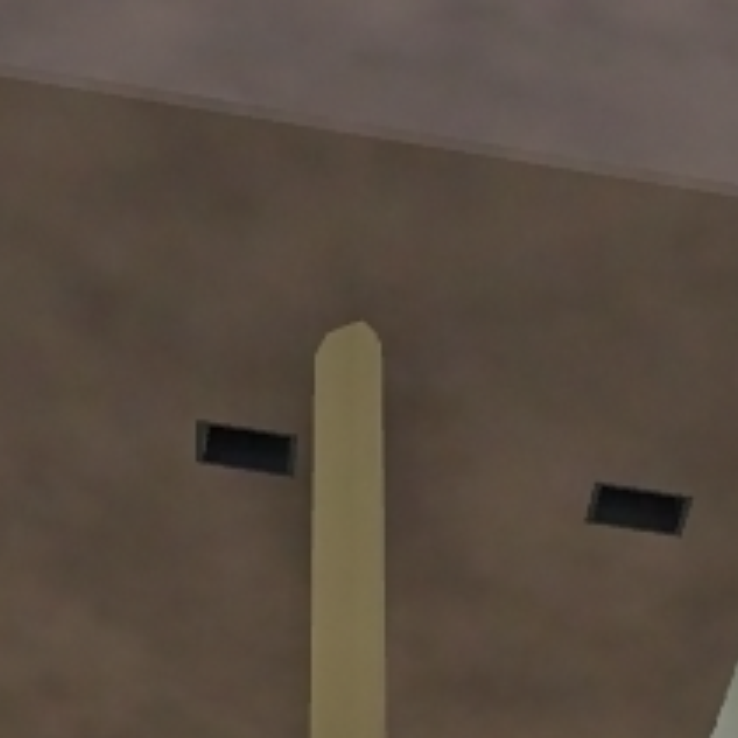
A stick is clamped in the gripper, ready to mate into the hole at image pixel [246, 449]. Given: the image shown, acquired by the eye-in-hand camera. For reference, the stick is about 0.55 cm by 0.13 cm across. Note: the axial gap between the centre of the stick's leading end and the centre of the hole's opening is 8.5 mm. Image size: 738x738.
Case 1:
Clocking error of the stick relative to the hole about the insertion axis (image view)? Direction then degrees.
CCW 27.4 deg

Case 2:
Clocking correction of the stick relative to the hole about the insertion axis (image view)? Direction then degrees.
CW 27.4 deg

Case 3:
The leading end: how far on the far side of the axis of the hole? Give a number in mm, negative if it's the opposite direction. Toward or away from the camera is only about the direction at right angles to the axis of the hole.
-20.2

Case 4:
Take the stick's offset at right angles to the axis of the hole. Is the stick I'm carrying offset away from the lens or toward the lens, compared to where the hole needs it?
It's offset toward the lens.

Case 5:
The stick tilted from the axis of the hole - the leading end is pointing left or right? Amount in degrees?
5.9° left

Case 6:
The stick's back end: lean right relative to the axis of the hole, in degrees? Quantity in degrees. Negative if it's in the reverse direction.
5.9

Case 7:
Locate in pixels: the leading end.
(348, 333)

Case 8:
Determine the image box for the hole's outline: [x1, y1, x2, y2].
[202, 423, 290, 473]

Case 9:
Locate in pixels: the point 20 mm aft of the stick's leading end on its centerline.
(348, 502)

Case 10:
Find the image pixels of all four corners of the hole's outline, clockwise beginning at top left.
(203, 423), (290, 437), (287, 473), (202, 460)

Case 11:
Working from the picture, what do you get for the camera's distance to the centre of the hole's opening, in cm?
19.3 cm

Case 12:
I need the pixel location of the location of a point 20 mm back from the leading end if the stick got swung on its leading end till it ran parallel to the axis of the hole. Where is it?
(322, 497)
